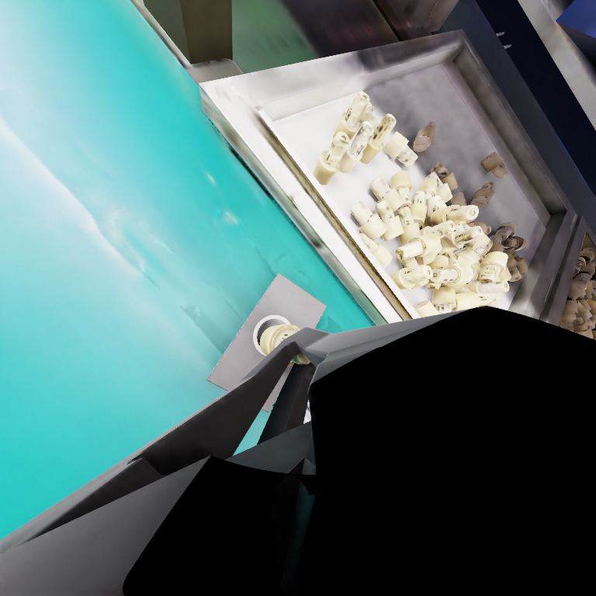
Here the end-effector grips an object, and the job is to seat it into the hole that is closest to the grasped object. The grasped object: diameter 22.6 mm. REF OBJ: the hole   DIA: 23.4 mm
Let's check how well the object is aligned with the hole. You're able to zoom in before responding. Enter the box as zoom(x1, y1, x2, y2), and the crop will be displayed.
zoom(210, 300, 310, 400)
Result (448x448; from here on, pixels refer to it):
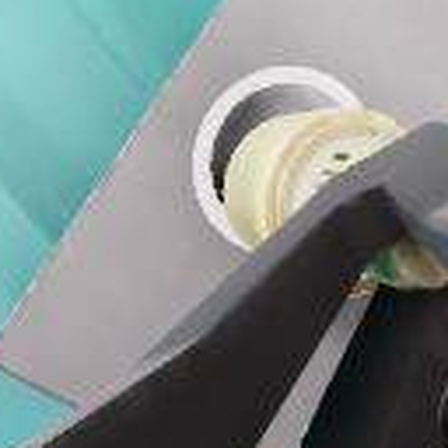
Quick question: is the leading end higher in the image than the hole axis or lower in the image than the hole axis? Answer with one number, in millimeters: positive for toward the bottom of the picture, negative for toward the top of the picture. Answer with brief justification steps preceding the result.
Leading end at [290, 185], hole at [287, 159]
Gap along the axis ≈ 8.5 mm
Pushed straight in, it lands at [281, 180]
Its miss has a component of 21.1 px toward the bottom of the picture
Scale that way ≈ 6.74 px/mm
Offset = 21.1 / 6.74 = 3.1 mm
Answer: 3.1
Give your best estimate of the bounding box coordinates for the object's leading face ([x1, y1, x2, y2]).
[222, 113, 354, 259]
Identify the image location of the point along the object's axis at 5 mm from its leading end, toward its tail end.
[304, 189]
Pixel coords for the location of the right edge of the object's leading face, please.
[355, 182]
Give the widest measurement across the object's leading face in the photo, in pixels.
148
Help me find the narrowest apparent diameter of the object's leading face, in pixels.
129
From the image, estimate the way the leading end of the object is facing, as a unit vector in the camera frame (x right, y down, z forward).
[-0.48, 0.12, 0.87]
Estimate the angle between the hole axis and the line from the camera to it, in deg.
10
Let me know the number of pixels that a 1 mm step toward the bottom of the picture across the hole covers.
6.7
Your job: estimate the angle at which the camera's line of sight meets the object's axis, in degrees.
22
